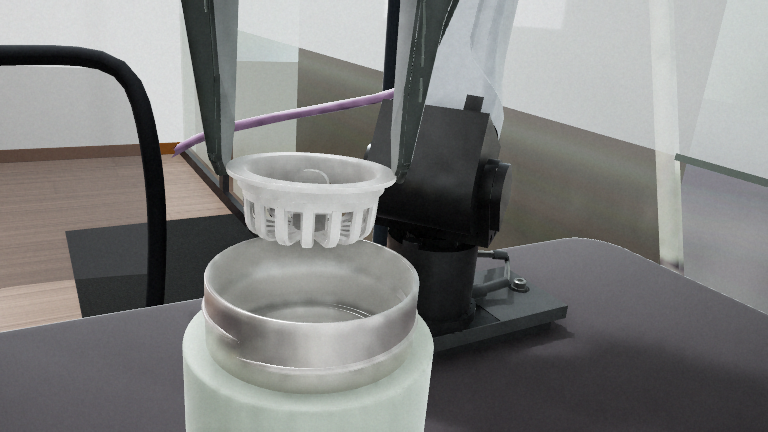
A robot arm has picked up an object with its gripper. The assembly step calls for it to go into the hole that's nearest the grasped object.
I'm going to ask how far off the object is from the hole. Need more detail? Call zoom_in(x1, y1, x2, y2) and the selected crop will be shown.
zoom_in(130, 32, 530, 432)
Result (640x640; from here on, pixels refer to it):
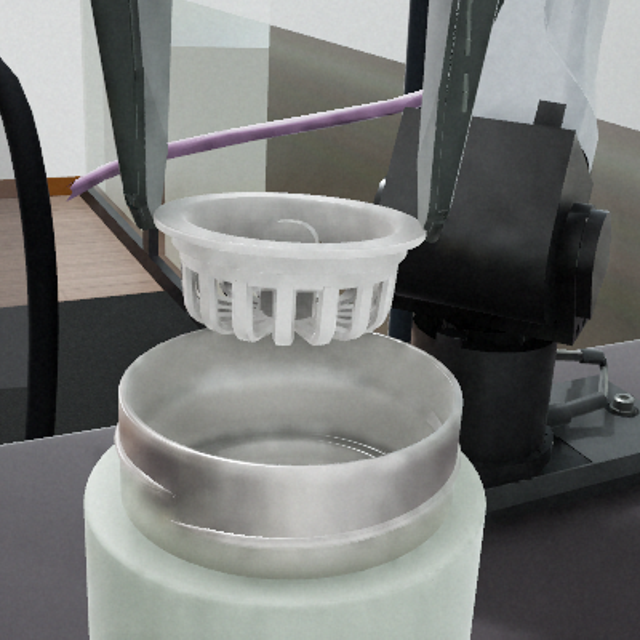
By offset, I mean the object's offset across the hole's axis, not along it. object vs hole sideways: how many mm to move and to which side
1.5 mm, right
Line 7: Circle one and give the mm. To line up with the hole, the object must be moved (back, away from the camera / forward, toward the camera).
Forward, toward the camera, 15.9 mm
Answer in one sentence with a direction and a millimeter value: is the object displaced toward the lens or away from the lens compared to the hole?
It is displaced 15.9 mm away from the lens.
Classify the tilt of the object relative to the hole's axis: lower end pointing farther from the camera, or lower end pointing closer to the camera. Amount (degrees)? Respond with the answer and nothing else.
Closer, 4°
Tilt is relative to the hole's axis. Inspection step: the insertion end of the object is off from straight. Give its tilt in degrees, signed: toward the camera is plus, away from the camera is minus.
4°
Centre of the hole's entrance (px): (294,382)
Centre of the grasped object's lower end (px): (287,320)
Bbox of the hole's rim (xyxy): [127, 322, 454, 463]
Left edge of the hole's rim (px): (128,377)
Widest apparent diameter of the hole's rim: 328 px
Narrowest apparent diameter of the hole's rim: 141 px
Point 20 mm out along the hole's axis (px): (299,254)
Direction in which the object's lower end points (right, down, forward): [-0.08, 0.96, 0.27]
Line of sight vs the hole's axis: 65°
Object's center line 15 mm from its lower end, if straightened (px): (290,232)
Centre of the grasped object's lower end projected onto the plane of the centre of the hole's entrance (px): (286,340)
